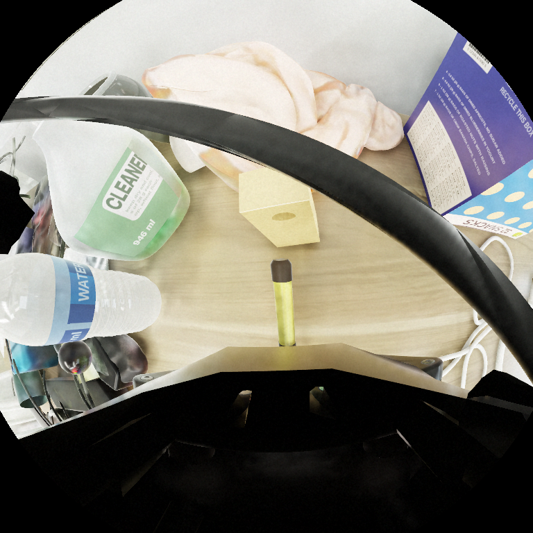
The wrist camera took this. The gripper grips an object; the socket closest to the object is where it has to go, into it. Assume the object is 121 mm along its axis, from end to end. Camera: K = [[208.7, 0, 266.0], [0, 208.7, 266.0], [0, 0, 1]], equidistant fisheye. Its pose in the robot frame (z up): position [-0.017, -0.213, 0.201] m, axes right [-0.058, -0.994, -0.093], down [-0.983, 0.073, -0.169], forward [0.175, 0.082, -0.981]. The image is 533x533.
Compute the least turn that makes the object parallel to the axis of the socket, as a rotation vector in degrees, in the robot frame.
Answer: [0, 22, 2]

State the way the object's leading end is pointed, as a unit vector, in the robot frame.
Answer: [0.92, -0.04, 0.38]

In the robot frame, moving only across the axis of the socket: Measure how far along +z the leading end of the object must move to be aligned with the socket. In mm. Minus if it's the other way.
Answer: 3

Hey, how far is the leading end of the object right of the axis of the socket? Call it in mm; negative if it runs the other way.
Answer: -4

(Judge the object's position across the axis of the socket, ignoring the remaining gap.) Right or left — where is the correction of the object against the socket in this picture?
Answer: Right

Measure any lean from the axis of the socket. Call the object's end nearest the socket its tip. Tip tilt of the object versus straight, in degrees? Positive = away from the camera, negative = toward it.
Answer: -22°

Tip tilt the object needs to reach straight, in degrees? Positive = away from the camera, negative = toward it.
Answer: +22°

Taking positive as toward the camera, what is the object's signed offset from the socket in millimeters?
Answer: -3 mm
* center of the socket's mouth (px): [283, 216]
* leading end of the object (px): [280, 259]
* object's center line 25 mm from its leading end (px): [281, 297]
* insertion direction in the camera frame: [-0.06, -0.98, 0.18]
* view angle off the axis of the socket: 67°
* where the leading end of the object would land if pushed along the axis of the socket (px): [277, 218]
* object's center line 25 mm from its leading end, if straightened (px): [282, 299]
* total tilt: 22°
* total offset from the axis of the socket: 5 mm
